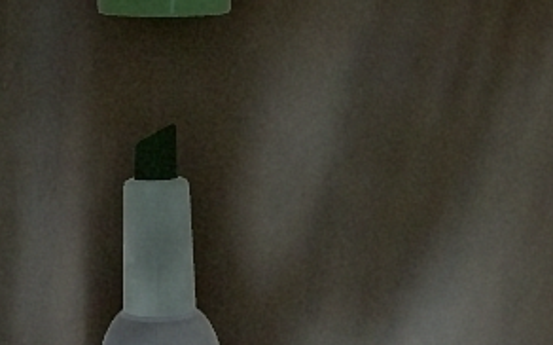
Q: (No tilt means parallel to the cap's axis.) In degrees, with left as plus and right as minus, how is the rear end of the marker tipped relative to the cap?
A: -2°
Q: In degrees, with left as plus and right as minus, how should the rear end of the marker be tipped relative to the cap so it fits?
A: +2°
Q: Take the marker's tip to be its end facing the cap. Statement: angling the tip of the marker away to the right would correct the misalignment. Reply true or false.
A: true
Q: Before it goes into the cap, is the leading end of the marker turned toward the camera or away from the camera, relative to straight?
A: away
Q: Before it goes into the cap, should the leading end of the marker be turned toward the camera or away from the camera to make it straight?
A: toward
